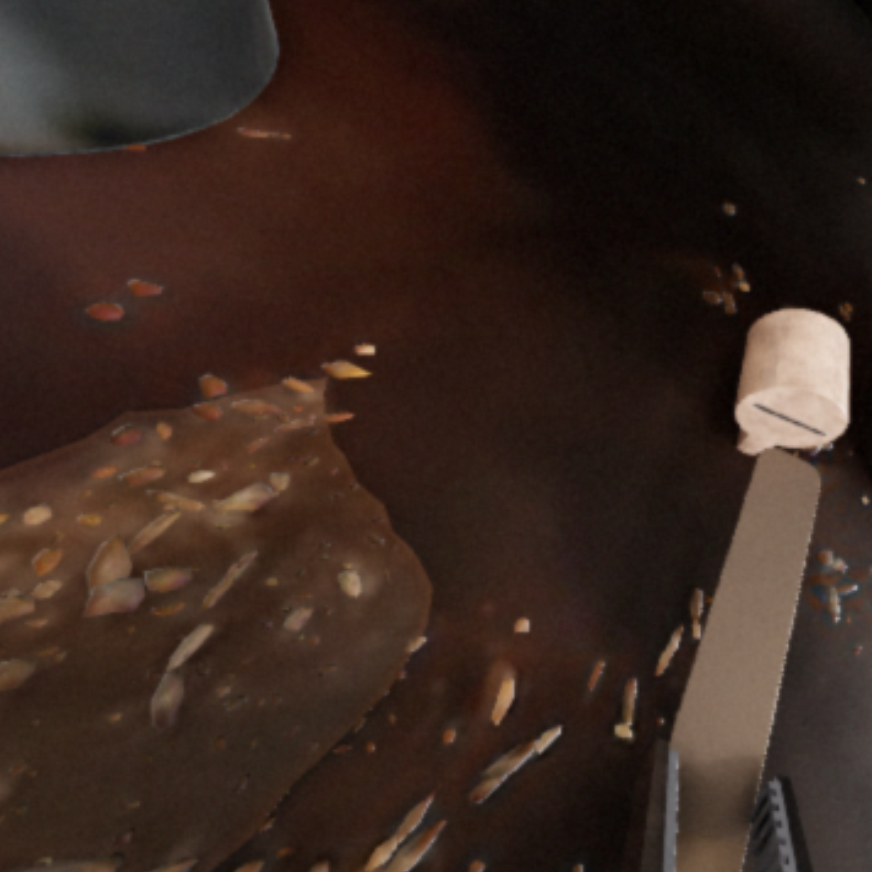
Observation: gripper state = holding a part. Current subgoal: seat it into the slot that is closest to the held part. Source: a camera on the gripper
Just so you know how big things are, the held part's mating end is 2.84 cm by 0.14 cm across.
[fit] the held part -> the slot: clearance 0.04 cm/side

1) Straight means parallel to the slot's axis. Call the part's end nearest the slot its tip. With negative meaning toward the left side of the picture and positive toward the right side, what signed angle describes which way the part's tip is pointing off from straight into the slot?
+9°
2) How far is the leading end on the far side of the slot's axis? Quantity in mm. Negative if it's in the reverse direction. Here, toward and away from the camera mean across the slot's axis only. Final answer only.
2.7
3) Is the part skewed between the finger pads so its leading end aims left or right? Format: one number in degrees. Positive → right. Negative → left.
0
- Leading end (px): (793, 456)
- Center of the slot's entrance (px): (790, 420)
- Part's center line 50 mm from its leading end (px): (760, 584)
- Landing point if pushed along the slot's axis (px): (796, 424)
